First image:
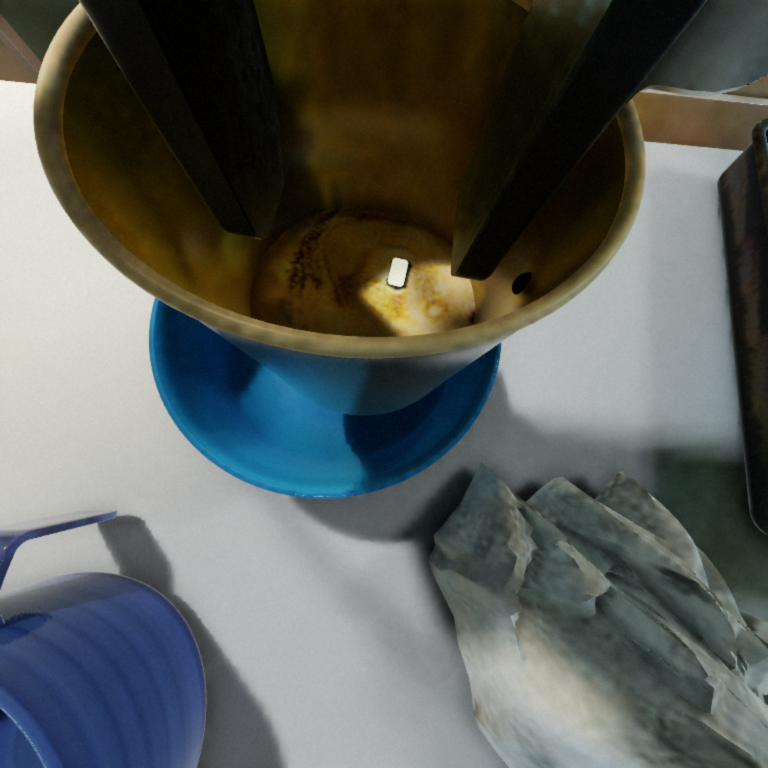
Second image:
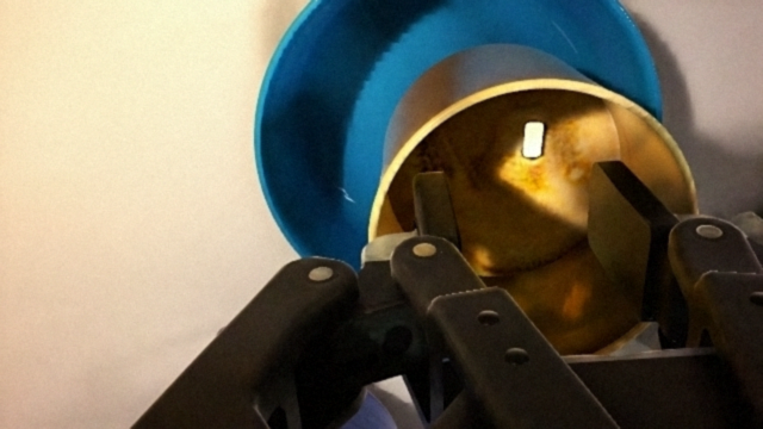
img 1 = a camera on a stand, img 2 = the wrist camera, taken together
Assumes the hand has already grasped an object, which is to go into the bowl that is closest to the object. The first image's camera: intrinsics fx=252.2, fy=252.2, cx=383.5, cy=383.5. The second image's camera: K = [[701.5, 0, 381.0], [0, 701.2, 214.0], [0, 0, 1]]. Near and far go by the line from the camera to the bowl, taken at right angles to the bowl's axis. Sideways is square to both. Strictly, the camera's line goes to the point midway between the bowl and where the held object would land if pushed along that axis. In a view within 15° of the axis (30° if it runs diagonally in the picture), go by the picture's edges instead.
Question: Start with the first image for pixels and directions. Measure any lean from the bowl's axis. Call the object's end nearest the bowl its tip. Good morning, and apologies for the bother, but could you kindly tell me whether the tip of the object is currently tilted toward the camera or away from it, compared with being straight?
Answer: Toward

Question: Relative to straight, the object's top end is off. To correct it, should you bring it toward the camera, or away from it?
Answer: toward

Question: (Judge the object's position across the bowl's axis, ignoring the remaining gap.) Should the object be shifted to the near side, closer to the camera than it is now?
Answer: No

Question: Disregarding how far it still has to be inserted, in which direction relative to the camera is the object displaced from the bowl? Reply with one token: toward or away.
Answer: toward

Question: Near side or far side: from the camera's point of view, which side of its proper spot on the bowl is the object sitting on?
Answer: Near side

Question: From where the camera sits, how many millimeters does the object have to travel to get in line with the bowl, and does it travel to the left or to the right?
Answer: 9.8 mm, to the left

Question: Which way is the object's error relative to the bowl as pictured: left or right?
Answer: Right

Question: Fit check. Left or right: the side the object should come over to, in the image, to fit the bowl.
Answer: Left
